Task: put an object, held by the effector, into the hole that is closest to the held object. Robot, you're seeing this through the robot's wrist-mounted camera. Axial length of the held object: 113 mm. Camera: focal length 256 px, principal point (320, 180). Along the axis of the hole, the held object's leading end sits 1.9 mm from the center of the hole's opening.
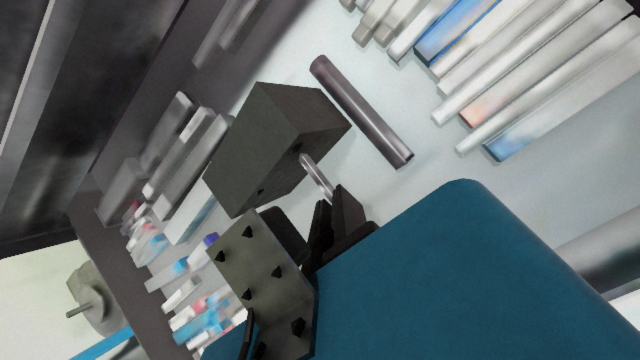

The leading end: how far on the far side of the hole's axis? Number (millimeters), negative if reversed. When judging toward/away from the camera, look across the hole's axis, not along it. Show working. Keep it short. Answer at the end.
Leading end at (300, 153), hole at (296, 148)
Gap along the axis ≈ 1.9 mm
Pushed straight in, it lands at (298, 151)
Its miss has a component of 4.3 px further from the camera
Scale that way ≈ 0.44 px/mm
Offset = 4.3 / 0.44 = 9.8 mm
Answer: 9.8
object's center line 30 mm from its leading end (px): (325, 186)
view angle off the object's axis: 74°
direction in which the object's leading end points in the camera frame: [-0.60, -0.78, 0.16]
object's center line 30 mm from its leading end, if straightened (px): (326, 185)
